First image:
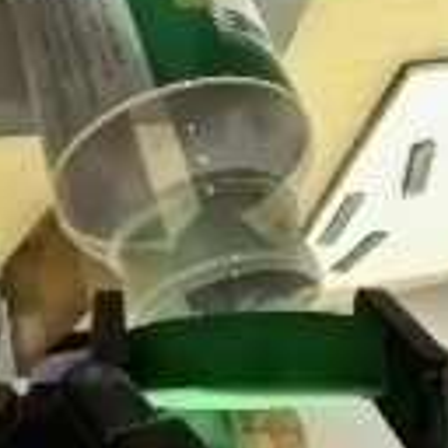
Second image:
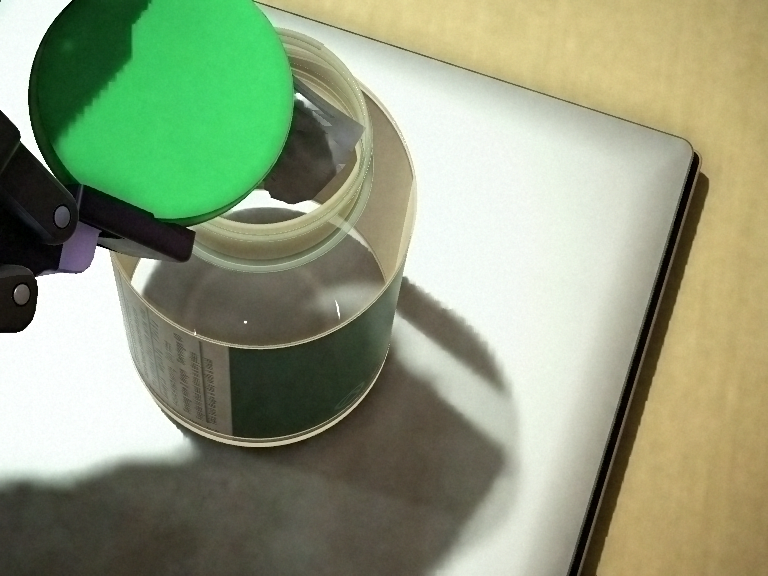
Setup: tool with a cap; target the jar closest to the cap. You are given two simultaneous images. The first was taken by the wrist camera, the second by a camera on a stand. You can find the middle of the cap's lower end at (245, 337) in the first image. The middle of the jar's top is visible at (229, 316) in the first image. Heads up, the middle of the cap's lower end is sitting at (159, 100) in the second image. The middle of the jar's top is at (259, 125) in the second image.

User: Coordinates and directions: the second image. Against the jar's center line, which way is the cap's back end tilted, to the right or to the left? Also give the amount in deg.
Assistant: Right, 9 degrees

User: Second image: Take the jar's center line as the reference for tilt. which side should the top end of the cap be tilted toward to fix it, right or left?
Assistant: left

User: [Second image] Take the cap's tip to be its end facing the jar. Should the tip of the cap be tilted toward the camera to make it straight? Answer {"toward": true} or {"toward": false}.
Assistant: {"toward": true}
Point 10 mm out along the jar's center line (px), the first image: (241, 350)
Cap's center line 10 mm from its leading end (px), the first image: (248, 381)
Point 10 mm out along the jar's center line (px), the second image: (259, 109)
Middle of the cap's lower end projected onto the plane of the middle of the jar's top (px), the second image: (161, 124)
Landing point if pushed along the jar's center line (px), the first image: (226, 281)
